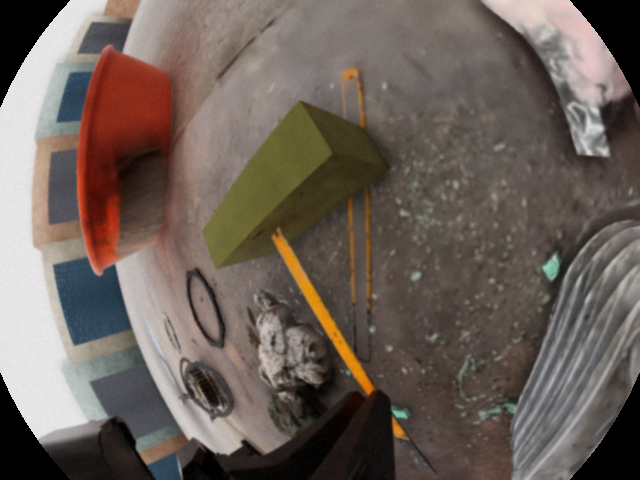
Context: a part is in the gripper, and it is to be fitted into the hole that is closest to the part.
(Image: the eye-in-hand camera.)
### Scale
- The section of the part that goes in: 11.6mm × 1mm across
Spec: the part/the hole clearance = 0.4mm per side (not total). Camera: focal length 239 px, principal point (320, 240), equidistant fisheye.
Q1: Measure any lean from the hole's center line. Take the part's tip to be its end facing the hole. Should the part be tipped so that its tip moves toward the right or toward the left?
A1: Its tip should move toward the right.
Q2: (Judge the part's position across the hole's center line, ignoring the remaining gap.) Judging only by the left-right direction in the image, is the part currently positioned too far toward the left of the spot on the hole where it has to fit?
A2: No
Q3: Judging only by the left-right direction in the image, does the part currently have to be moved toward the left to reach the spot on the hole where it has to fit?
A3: Yes
